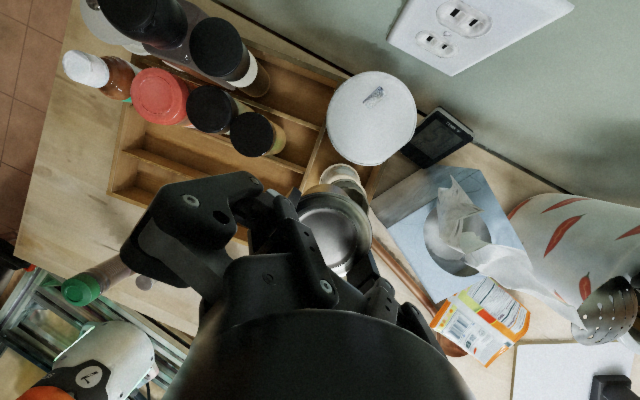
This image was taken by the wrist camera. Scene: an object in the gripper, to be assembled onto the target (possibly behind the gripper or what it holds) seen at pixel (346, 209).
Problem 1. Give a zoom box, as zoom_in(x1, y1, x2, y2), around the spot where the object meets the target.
zoom_in(250, 140, 390, 280)
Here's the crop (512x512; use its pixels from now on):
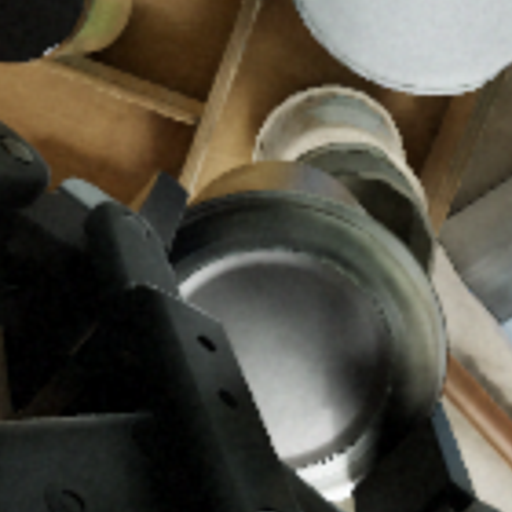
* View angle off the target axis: 15°
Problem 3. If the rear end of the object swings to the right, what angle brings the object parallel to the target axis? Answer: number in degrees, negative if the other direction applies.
0
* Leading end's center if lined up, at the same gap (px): (354, 260)
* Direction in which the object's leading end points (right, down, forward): [0.03, -0.30, 0.95]
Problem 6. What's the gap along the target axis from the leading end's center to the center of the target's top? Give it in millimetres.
Can't tell exactly at this size: about 0 to 13 mm. A closer look would settle it.
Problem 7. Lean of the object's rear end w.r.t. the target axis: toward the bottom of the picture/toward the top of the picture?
Down
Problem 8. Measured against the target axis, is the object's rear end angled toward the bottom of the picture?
Yes
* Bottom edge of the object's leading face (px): (272, 346)
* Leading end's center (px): (273, 255)
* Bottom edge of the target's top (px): (350, 333)
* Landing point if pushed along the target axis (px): (273, 248)
